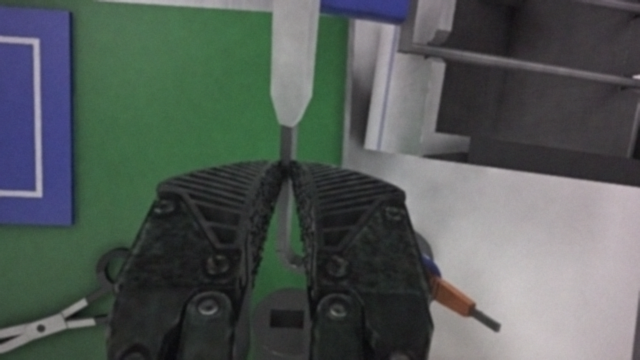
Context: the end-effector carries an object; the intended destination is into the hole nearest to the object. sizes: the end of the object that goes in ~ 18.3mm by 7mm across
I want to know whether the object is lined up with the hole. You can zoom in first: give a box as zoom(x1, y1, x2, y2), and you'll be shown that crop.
zoom(210, 180, 360, 330)
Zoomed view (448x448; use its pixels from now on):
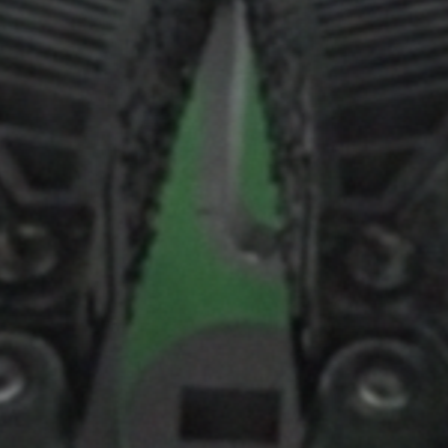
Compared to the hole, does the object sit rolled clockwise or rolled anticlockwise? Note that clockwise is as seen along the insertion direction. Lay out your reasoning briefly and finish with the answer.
Across its leading end, its midline runs from [226, 246] to [289, 272]
Matched to the hole, that would run from [222, 257] to [292, 260]
So it's rolled about 25° clockwise
Answer: Clockwise
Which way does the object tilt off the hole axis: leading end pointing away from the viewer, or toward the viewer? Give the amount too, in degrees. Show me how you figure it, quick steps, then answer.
If it were straight, the object would be seen about 42° from end-on
It's seen about 42° from end-on
Its tail end leans 42 - 42 = 0°
Answer: 0 degrees
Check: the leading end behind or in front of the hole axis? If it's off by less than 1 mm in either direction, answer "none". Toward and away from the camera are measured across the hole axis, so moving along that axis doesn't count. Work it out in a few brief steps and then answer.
Leading end at [257, 259], hole at [245, 415]
Gap along the axis ≈ 32.2 mm
Pushed straight in, it lands at [245, 395]
Its miss has a component of 19.2 px away from the viewer
Scale that way ≈ 5.32 px/mm
Offset = 19.2 / 5.32 = 3.6 mm
Answer: Behind
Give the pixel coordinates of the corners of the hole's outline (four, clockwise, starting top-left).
[179, 385], [312, 390], [313, 445], [175, 440]
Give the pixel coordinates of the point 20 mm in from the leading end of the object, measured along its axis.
[266, 159]
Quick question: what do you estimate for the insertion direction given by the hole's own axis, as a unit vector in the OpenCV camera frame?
[-0.10, 0.80, 0.59]
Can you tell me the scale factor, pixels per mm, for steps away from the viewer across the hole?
5.4
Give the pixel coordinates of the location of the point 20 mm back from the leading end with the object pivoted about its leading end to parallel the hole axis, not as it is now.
[267, 159]
